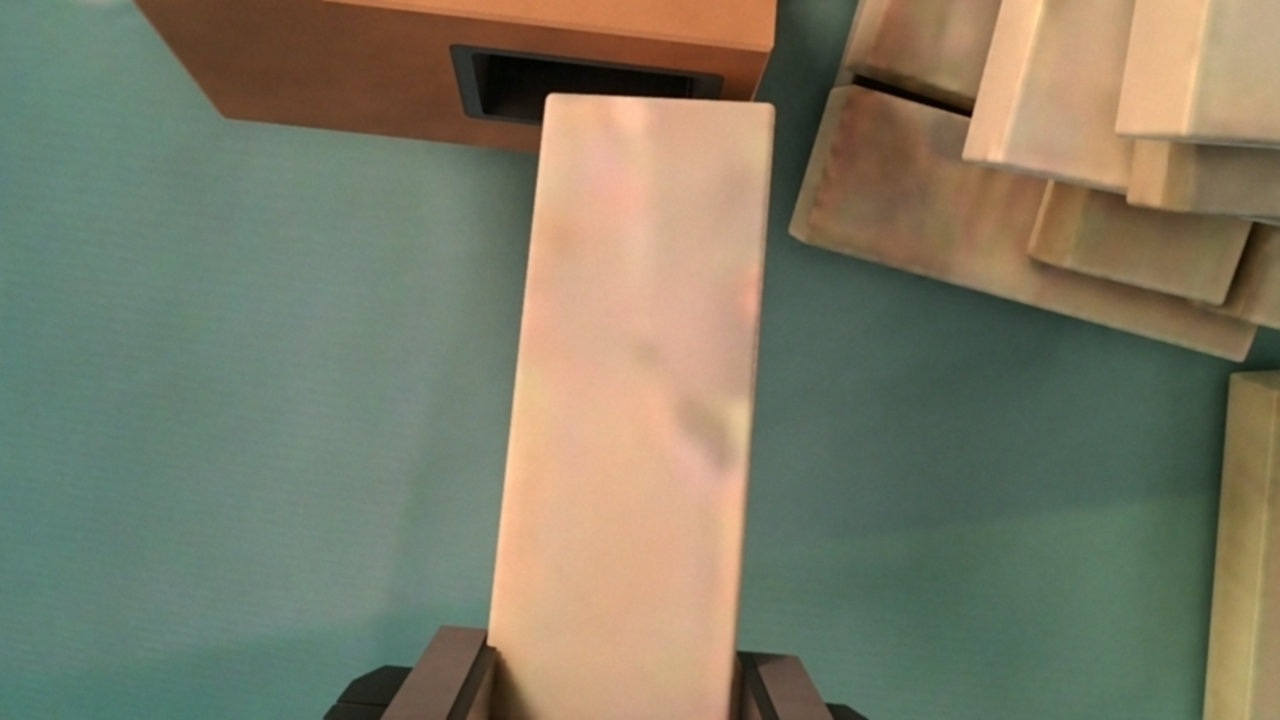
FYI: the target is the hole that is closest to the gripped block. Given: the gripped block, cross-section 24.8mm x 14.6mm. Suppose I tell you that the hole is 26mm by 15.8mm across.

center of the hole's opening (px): [586, 97]
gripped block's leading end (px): [664, 121]
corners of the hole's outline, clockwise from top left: [470, 51], [703, 78], [687, 137], [482, 114]
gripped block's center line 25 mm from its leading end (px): [644, 337]
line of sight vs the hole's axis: 64 deg
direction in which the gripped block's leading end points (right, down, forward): [0.09, -0.98, 0.15]
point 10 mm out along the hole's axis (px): [577, 176]
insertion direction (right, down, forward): [0.09, -0.97, 0.21]
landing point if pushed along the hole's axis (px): [667, 88]
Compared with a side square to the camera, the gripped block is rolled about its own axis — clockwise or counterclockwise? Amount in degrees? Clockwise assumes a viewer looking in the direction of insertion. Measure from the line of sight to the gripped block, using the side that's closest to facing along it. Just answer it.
6 deg counterclockwise
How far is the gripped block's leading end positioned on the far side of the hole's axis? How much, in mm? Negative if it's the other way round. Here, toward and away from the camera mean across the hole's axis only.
-4.6
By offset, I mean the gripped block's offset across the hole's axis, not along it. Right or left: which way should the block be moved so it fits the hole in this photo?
left
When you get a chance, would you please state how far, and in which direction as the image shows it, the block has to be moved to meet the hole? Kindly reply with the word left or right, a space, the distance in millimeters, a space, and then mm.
left 9.3 mm
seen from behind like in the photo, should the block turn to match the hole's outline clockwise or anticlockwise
clockwise
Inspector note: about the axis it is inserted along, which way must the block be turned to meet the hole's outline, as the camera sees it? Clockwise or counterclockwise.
clockwise
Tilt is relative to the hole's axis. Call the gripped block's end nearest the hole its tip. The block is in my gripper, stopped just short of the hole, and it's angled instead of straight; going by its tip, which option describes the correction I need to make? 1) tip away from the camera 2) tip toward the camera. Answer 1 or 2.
1
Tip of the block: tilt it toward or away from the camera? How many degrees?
Away, 3°
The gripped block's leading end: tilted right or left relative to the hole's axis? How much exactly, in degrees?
0 deg
